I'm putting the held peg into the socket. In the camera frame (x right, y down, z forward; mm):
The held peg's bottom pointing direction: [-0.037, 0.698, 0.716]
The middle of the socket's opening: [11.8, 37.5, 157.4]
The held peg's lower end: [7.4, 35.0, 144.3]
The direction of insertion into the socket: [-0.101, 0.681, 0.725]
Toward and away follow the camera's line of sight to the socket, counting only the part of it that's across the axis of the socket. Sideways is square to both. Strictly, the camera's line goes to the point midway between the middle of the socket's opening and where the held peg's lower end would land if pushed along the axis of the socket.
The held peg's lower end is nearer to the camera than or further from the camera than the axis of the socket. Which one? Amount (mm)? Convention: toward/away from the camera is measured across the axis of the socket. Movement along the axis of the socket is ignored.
8.5 mm nearer
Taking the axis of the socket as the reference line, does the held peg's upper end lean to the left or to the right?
left
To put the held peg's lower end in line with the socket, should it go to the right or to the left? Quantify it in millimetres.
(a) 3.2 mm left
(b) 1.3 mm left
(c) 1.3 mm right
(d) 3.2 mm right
d
